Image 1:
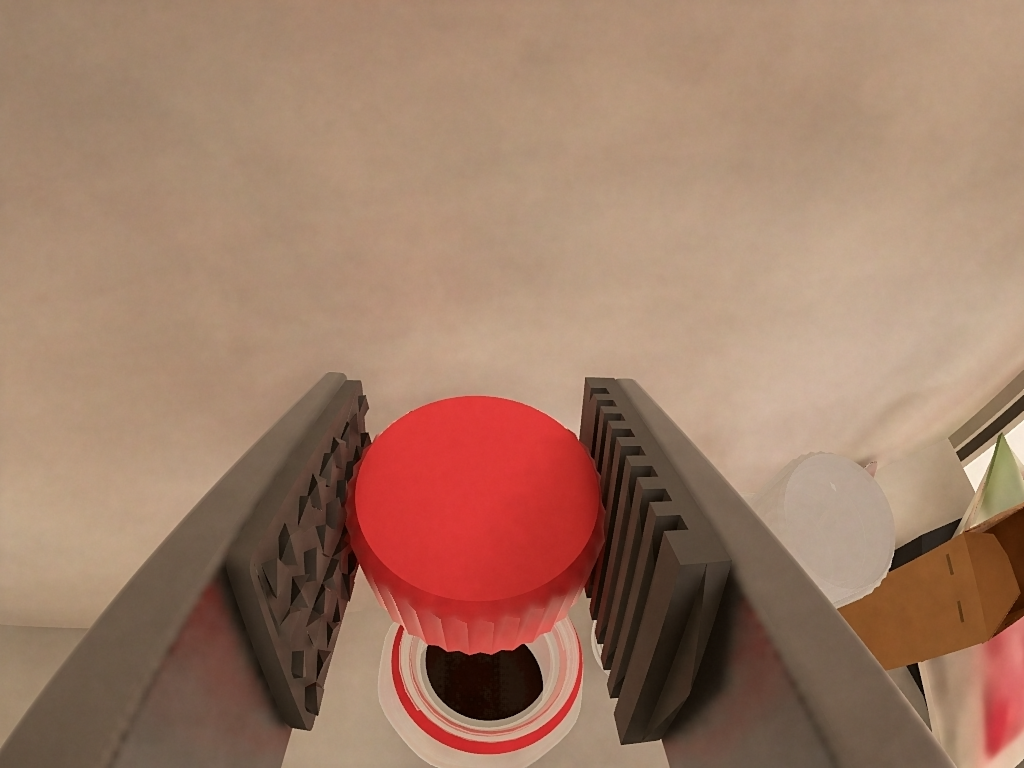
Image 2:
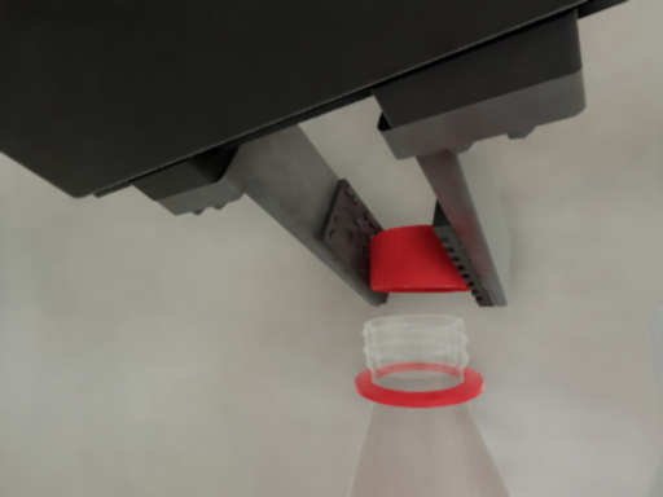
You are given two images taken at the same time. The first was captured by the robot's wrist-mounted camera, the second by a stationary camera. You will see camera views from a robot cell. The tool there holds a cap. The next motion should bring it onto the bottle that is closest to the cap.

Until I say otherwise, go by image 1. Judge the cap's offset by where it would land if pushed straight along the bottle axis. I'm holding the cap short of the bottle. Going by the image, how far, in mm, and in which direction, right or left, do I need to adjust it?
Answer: 2 mm, right
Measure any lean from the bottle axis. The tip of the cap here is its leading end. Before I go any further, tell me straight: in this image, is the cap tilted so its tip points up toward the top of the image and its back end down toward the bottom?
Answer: No
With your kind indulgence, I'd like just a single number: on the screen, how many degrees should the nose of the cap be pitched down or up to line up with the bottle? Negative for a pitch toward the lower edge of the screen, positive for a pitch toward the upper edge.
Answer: +9°
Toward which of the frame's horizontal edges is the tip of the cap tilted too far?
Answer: Toward the bottom edge
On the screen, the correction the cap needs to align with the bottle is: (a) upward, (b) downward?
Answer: (b) downward
